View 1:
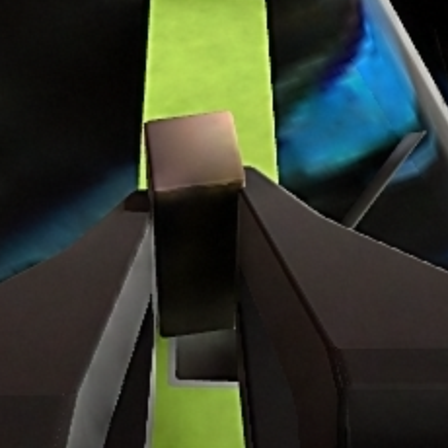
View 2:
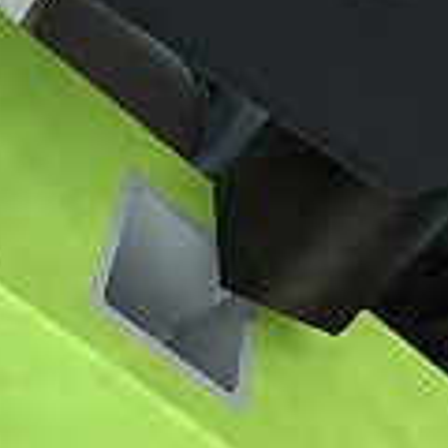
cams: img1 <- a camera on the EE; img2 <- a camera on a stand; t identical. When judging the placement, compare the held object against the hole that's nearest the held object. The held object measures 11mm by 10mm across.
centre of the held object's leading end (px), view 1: (193, 300)
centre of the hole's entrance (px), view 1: (218, 344)
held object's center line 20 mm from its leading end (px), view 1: (193, 232)
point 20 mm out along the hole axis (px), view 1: (224, 255)
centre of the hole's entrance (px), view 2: (183, 286)
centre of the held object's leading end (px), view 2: (271, 260)
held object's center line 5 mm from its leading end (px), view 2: (313, 213)
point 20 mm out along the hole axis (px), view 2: (405, 112)
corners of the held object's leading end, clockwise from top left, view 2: (208, 183), (319, 234), (338, 342), (215, 291)
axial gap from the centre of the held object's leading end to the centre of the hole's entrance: 0.0035 m
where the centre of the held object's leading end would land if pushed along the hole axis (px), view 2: (236, 287)
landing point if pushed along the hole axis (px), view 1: (192, 315)
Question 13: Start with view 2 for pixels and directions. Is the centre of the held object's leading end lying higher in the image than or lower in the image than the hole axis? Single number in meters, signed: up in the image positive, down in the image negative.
-0.0023
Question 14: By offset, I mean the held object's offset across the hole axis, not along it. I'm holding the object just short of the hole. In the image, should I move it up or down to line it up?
up
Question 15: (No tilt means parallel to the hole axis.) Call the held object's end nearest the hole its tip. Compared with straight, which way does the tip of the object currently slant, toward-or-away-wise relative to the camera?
Away from the camera
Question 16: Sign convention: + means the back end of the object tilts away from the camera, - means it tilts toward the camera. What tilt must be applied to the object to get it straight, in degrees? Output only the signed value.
+3
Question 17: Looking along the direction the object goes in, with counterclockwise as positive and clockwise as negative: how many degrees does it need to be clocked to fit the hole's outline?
-9°
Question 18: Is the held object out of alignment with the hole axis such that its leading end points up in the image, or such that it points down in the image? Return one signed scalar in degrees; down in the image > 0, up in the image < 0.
10
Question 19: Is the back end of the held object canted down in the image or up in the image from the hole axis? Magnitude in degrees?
10° up
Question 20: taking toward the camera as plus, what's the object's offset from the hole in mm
-5.4 mm
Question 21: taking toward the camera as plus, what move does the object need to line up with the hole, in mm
+5.4 mm
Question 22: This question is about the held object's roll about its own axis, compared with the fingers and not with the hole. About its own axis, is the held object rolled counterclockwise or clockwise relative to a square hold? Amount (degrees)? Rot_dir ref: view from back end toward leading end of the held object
8° counterclockwise
